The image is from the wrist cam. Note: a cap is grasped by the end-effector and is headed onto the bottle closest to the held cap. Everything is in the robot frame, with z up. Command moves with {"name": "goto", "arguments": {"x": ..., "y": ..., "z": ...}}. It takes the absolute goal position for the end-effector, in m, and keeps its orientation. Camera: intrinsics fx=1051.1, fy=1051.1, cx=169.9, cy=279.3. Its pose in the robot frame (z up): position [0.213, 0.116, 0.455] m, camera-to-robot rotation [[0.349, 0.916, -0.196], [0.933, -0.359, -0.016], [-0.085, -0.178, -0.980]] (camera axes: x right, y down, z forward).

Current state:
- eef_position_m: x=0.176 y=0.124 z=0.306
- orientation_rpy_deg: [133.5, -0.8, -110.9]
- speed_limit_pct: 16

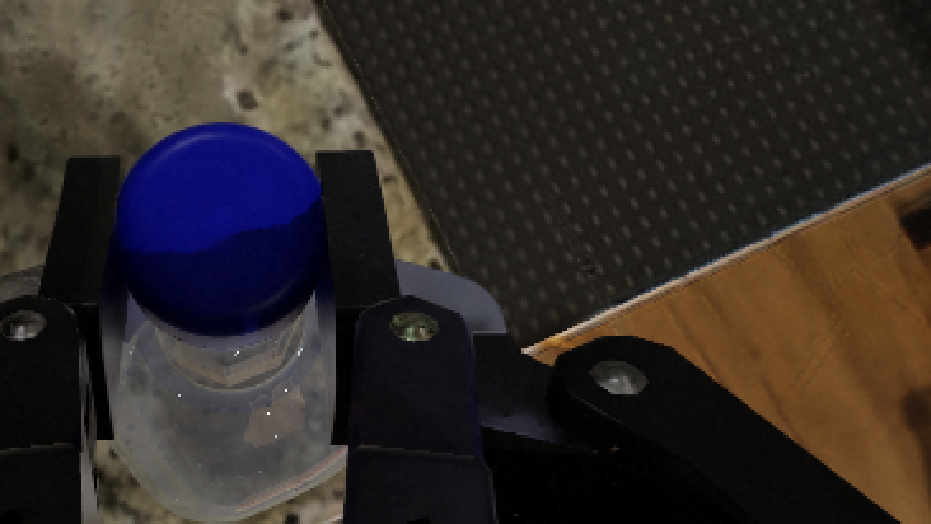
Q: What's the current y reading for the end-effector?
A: 0.124
